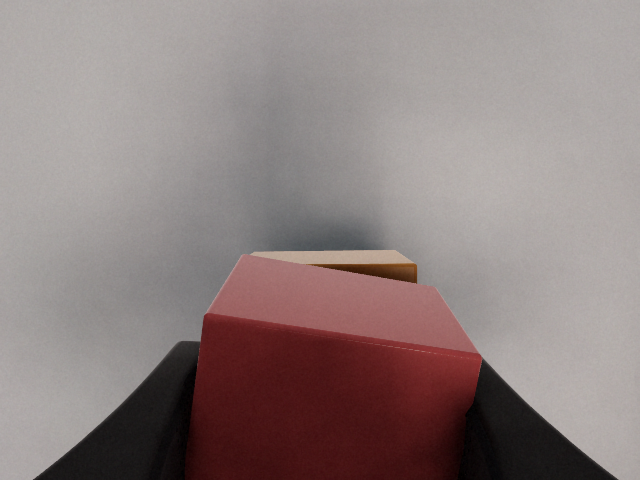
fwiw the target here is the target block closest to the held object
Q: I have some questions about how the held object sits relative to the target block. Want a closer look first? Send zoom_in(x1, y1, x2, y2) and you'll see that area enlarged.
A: zoom_in(160, 100, 540, 480)
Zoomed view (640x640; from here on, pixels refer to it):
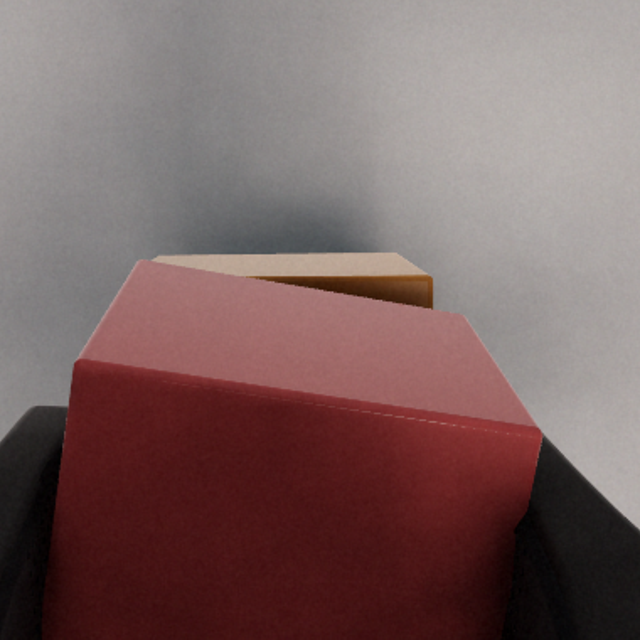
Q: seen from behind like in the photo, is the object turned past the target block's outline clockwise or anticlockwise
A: clockwise
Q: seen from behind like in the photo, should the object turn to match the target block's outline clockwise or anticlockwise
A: anticlockwise
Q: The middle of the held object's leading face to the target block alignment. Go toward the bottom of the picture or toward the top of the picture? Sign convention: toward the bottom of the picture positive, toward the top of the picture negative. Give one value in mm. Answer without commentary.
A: +0.4
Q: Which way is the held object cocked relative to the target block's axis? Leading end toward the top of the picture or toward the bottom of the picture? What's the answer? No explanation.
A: Up
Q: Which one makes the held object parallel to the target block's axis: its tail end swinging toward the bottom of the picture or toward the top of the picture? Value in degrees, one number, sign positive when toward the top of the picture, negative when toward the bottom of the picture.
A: +7
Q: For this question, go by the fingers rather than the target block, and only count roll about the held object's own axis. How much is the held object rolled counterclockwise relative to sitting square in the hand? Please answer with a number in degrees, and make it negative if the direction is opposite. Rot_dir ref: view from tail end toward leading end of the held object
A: -8
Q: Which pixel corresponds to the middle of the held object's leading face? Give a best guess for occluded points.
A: x=277, y=442
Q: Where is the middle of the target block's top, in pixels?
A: x=280, y=429
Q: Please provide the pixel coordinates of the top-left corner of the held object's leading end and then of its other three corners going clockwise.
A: x=135, y=257, x=467, y=308, x=409, y=615, x=93, y=569
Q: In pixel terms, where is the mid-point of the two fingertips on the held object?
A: x=279, y=460
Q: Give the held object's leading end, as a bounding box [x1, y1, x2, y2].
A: [93, 257, 467, 615]
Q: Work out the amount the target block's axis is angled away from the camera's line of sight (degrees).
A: 13
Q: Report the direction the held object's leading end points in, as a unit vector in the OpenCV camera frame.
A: [0.01, -0.18, 0.98]
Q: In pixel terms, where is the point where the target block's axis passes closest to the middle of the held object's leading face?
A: x=280, y=445
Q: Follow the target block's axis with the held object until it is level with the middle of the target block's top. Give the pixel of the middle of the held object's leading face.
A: x=276, y=426
